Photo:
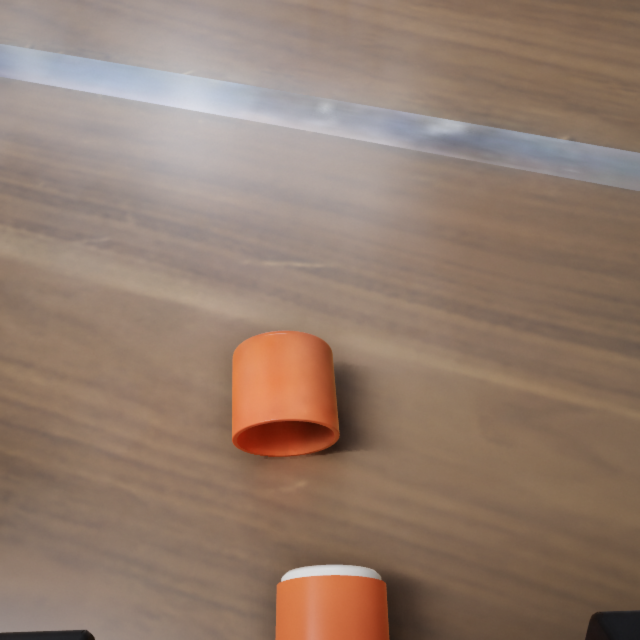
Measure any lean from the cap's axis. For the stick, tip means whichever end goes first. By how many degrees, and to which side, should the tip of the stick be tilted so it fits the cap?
3° to the left
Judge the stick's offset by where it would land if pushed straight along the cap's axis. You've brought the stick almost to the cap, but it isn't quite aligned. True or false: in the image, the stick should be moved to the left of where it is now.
True
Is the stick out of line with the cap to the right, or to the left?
right
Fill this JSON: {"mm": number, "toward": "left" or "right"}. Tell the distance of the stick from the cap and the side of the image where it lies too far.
{"mm": 9, "toward": "right"}
